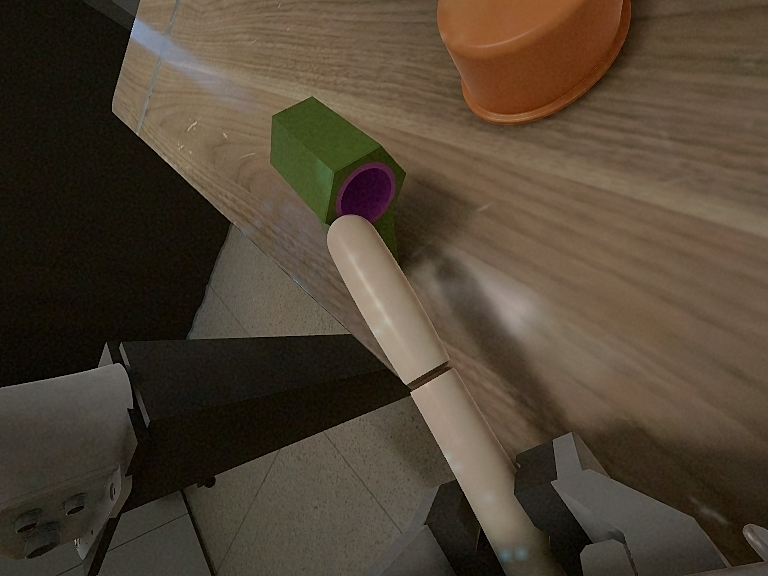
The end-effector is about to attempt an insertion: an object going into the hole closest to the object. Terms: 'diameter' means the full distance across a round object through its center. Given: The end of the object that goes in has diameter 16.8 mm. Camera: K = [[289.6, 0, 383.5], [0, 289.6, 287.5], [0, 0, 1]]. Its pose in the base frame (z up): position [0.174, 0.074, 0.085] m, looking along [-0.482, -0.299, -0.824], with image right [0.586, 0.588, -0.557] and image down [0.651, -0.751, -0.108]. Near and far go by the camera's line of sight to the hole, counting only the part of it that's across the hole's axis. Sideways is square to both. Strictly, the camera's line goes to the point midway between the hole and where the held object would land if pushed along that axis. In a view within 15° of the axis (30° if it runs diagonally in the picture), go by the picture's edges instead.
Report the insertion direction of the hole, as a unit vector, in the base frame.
[-1.00, 0.00, 0.00]
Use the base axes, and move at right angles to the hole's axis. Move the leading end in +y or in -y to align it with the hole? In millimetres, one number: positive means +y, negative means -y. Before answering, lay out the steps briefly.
Move down in the image ≈ -11.7 mm, along [0.00, -0.98, 0.21]
Move away from the camera ≈ 3.2 mm, along [0.00, -0.21, -0.98]
y: -11.7 × -0.98 + 3.2 × -0.21 = 10.8 mm
So: 10.8
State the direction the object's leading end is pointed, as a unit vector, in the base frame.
[-0.97, 0.24, 0.08]
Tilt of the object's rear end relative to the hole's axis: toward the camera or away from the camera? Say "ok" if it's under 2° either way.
away
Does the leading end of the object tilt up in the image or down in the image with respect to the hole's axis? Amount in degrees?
up, 12°
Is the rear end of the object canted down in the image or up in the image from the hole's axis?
down
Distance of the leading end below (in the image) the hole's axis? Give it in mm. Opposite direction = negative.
11.7
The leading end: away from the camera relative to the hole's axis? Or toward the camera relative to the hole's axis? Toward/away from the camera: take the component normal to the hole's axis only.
toward
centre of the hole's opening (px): [367, 197]
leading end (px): [341, 221]
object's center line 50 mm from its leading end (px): [419, 357]
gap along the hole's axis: 1.9 mm
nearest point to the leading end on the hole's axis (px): [370, 200]
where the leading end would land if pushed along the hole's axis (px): [338, 218]
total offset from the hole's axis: 12.1 mm
